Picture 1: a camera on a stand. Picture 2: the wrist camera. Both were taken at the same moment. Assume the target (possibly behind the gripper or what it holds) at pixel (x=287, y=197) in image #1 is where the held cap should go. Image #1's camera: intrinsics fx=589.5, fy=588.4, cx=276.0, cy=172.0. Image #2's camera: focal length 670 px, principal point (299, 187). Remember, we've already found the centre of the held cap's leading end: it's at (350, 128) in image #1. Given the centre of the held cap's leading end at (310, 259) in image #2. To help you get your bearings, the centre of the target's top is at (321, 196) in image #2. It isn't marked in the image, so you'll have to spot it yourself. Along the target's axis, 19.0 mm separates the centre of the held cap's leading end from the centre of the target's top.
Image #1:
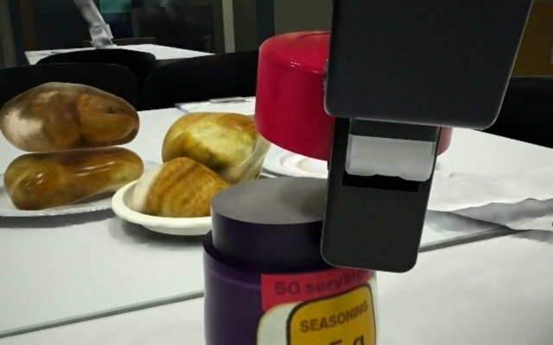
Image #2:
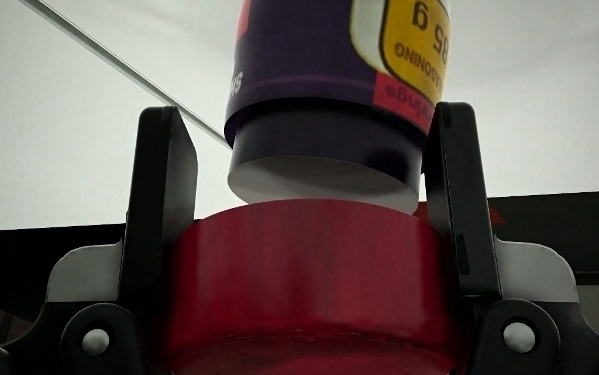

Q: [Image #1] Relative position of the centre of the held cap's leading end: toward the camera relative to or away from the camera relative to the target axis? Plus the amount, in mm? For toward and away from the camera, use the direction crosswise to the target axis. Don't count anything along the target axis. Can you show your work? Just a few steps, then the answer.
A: Image #1: leading end at (350, 128), target at (287, 197)
Image #2: leading end at (310, 259), target at (321, 196)
Let g be the gap along the axis, d the offset away from image #1's camera, and s the offset to the right in image #1
s ≈ 17.4 mm
In image #1 it looks 17.4 mm out along the axis: 0.95 g + 0.3 d - 0.02 s = 17.4
In image #2 it looks -0.5 mm across the axis (right is positive): -0.99 d - 0.11 s = -0.5
Solving: g = 19.1 mm, d = -1.4 mm
Answer: 1.4 mm toward
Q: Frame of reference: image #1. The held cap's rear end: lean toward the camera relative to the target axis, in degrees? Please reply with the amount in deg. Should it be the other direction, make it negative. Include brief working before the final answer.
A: Leading end at (350, 128)
10 mm back along its center line: (355, 91)
If it were straight, that would be at (350, 89)
The difference has a component of 0.8 px toward the camera
At about 0.56 px/mm, that's 0.8 / 0.56 = 1.4 mm
Its rear end leans asin(1.4 / 10) = 8° that way, so its leading end points away from the camera
Answer: +8
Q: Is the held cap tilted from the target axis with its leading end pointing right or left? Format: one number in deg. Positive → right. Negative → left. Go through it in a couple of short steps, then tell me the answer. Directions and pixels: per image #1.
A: Leading end at (350, 128)
10 mm back along its center line: (355, 91)
If it were straight, that would be at (350, 89)
The difference has a component of 4.4 px right
At about 3.95 px/mm, that's 4.4 / 3.95 = 1.1 mm
Its rear end leans asin(1.1 / 10) = 6° that way, so its leading end points left
Answer: -6
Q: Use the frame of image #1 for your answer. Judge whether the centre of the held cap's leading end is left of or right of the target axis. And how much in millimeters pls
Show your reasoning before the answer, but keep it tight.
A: Leading end at (350, 128), target at (287, 197)
Gap along the axis ≈ 19.0 mm
Pushed straight on, it lands at (351, 197)
Its miss has a component of 64.3 px right
Scale that way ≈ 3.7 px/mm
Offset = 64.3 / 3.7 = 17.4 mm
Answer: 17.4 mm right
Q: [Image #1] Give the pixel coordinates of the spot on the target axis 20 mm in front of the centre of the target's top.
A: (284, 125)
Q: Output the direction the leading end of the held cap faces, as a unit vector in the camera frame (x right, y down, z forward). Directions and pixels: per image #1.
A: [-0.06, 0.91, 0.40]
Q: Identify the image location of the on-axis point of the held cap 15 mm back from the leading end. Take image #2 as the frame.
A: (310, 339)
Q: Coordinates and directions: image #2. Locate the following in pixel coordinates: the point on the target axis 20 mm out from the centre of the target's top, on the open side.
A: (309, 285)
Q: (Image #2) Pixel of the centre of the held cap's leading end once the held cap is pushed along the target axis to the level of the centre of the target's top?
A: (323, 165)
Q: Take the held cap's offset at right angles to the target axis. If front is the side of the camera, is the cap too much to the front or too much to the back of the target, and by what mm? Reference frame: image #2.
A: Too much to the front, 17.4 mm.
